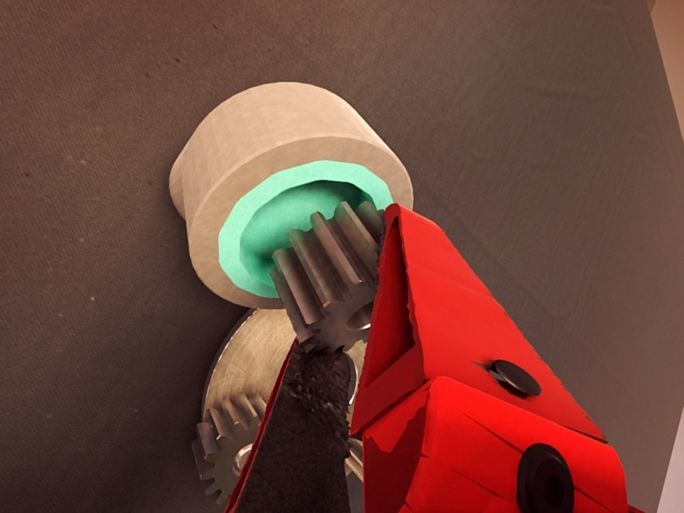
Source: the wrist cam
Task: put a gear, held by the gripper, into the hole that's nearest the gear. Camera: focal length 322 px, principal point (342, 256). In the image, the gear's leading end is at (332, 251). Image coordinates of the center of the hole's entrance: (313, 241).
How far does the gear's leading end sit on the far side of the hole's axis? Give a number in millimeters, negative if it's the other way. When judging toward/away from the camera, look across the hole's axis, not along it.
1.1
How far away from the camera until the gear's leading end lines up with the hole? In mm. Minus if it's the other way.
-1.1
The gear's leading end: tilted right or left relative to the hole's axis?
left
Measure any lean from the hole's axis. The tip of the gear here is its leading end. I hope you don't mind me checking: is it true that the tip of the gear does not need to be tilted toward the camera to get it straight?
Yes
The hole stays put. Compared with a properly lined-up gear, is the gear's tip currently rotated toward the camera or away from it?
The tip is rotated 4° toward the camera.
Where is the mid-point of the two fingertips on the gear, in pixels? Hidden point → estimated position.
(346, 268)
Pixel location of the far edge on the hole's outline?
(331, 278)
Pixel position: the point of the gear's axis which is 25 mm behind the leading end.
(370, 314)
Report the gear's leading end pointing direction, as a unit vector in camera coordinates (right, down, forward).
[-0.44, -0.72, 0.54]
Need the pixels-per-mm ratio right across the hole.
3.0
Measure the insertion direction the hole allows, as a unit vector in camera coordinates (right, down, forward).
[-0.36, -0.71, 0.61]
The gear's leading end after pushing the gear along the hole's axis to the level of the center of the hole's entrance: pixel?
(325, 238)
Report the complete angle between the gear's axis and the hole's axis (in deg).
6°
